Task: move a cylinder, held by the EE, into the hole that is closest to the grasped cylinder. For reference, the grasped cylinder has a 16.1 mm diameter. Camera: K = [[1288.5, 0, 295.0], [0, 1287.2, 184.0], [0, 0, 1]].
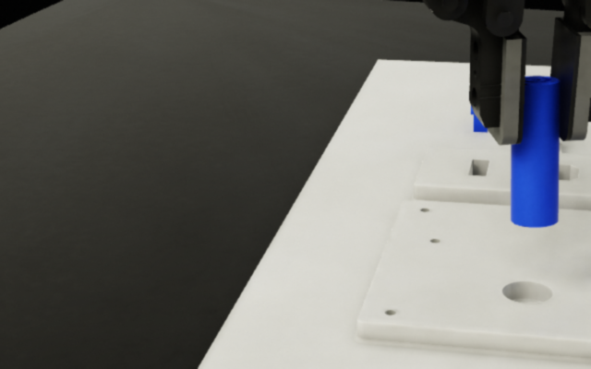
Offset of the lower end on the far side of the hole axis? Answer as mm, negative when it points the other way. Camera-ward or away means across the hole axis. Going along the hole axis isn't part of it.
1.4
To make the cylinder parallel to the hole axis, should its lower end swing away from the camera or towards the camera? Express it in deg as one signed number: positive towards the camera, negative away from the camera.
-7
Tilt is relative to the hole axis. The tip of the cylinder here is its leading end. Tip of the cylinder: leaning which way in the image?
Right
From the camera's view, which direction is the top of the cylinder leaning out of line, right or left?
Left
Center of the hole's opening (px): (527, 291)
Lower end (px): (534, 221)
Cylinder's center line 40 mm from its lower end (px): (535, 106)
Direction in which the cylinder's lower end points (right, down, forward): [0.04, 0.97, 0.25]
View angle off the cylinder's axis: 74 degrees
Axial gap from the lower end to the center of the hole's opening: 26.3 mm
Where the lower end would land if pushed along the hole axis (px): (531, 290)
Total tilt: 8 degrees
